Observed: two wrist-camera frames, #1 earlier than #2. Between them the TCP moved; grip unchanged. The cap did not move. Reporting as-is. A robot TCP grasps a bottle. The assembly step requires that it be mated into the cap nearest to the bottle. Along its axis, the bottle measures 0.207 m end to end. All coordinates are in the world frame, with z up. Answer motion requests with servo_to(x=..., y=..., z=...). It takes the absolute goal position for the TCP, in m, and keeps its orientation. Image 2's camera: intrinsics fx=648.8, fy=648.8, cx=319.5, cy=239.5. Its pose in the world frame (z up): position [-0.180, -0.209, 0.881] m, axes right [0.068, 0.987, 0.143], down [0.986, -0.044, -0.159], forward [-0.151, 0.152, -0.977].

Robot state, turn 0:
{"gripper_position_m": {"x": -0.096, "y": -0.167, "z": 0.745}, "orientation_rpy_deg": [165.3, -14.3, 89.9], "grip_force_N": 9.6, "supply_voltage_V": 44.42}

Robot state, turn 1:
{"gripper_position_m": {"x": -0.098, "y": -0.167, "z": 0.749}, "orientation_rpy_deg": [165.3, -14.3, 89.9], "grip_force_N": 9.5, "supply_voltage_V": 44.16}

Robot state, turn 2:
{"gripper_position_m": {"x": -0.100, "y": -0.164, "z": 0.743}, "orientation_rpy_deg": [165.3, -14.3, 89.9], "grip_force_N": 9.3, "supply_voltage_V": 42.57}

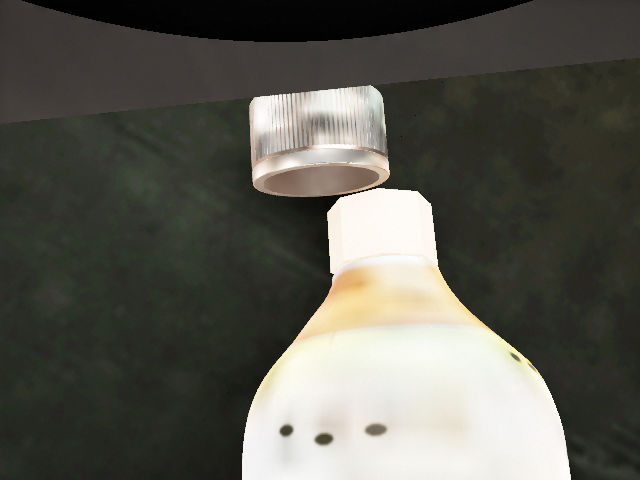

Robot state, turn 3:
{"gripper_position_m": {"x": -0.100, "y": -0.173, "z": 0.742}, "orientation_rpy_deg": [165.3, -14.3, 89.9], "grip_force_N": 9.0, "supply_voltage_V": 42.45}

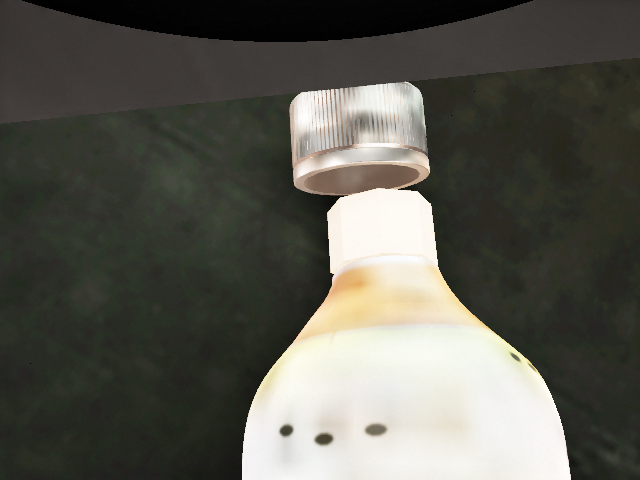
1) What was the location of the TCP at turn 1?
{"x": -0.098, "y": -0.167, "z": 0.749}
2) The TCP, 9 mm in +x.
servo_to(x=-0.091, y=-0.173, z=0.742)
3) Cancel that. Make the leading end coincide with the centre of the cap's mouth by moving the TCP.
servo_to(x=-0.105, y=-0.179, z=0.752)
